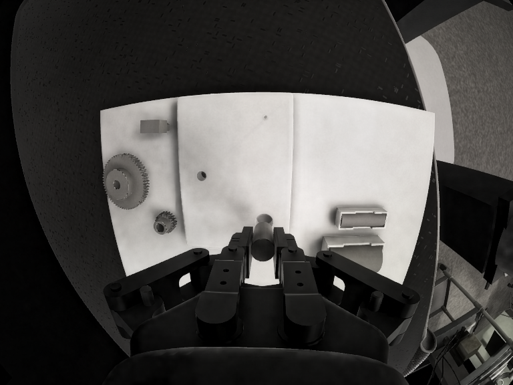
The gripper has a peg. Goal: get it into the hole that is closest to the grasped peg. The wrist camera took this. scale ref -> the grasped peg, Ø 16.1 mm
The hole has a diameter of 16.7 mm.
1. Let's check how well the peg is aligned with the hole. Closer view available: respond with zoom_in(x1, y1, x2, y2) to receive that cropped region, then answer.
zoom_in(210, 190, 310, 290)
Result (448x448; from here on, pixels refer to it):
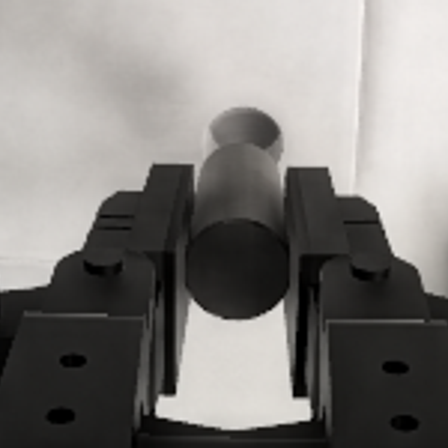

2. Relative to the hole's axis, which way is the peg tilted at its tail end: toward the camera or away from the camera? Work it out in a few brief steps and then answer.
If it were straight, the peg would be seen about 25° from end-on
It's seen about 15° from end-on
Its tail end leans 25 - 15 = 10° toward the camera, so its leading end points away from the camera
Final answer: toward

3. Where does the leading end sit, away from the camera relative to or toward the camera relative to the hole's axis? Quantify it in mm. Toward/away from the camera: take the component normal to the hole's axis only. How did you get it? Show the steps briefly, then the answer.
Leading end at (239, 182), hole at (242, 144)
Gap along the axis ≈ 19.3 mm
Pushed straight in, it lands at (243, 143)
Its miss has a component of 0.6 px toward the camera
Scale that way ≈ 4.34 px/mm
Offset = 0.6 / 4.34 = 0.1 mm
Final answer: toward, 0.1 mm

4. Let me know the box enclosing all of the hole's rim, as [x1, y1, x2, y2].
[203, 107, 282, 180]

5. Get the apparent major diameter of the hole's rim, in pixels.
79 px

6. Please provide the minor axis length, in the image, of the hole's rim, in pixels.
72 px

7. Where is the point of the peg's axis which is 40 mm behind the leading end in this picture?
(237, 250)

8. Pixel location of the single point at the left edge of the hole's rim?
(203, 141)

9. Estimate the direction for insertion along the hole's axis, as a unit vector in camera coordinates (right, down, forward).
[0.07, -0.26, 0.96]

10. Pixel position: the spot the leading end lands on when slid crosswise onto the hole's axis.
(239, 183)

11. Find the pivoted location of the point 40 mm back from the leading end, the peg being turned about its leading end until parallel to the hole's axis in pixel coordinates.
(230, 289)
